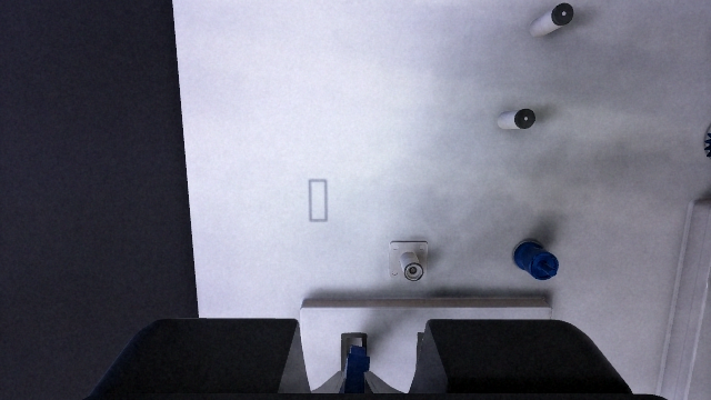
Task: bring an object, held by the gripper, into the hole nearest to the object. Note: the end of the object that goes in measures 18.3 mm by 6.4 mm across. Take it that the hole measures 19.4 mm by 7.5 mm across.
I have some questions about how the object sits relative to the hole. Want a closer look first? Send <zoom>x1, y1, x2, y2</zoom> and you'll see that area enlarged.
<zoom>300, 280, 420, 400</zoom>
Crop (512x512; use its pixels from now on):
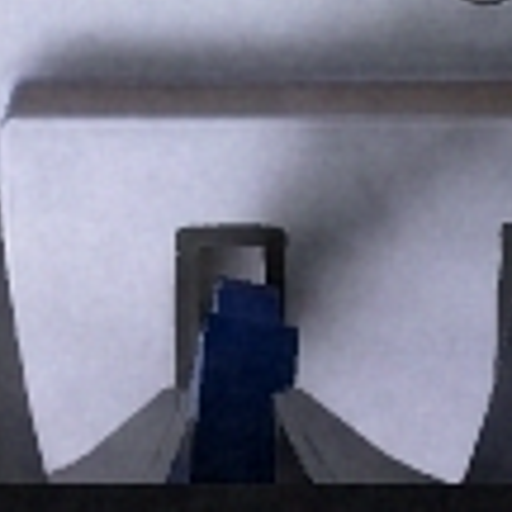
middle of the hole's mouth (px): (230, 326)
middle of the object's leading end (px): (233, 361)
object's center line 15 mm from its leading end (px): (232, 451)
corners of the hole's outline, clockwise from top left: (196, 245), (265, 246), (263, 405), (195, 404)
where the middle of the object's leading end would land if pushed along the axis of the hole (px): (233, 321)
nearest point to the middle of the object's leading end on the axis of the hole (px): (230, 367)
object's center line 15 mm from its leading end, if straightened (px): (233, 460)

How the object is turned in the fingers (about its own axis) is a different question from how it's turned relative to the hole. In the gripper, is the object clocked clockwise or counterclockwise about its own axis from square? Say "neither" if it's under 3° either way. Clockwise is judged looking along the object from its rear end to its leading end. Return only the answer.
clockwise

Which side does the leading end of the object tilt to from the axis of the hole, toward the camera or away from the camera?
away

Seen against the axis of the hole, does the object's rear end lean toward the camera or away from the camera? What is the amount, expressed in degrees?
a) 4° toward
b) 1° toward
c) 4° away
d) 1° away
a

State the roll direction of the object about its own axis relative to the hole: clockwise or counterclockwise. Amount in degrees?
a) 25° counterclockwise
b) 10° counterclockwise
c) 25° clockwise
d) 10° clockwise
d

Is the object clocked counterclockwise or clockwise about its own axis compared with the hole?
clockwise

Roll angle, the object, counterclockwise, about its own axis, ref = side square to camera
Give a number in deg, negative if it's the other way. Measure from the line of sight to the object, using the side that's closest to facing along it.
-10

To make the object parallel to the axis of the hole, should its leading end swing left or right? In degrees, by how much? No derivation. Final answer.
left, 1°

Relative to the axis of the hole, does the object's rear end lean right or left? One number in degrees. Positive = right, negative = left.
-1
